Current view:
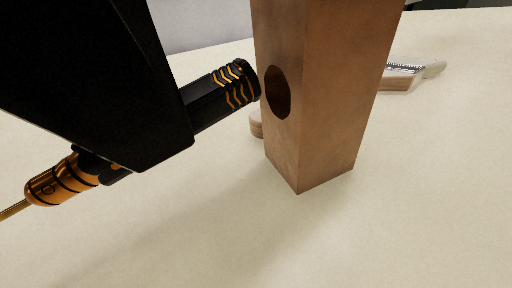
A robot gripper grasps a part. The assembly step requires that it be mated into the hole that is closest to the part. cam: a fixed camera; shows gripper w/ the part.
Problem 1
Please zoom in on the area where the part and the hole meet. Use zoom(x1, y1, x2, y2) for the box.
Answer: zoom(160, 0, 330, 170)
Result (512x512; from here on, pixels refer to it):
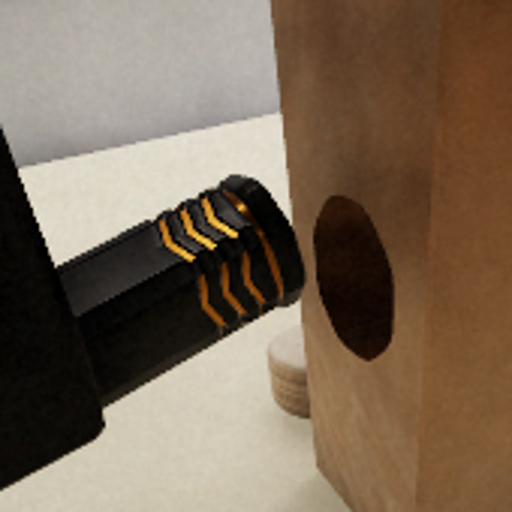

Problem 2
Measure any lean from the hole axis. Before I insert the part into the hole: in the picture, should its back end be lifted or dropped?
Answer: Lifted

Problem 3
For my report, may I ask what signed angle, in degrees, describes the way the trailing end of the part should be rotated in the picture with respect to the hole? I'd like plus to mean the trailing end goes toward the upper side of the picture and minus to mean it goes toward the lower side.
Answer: +13°

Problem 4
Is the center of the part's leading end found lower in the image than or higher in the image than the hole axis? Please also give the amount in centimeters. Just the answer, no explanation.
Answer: Higher, 0.88 cm

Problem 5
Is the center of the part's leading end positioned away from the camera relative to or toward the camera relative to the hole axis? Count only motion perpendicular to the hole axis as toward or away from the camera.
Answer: Away

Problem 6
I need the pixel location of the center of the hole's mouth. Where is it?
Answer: (349, 282)

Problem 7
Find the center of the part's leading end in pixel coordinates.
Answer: (270, 238)

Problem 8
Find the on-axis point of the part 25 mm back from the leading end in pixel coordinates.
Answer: (118, 322)

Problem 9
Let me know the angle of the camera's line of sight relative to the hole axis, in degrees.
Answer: 64 degrees

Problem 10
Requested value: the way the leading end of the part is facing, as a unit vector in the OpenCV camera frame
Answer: [0.81, -0.54, 0.23]

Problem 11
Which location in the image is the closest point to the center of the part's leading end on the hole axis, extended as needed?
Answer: (296, 297)

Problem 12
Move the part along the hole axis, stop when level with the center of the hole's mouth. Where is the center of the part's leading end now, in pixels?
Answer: (323, 225)

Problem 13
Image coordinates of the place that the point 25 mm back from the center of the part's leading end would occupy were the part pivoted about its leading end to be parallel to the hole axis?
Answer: (98, 280)
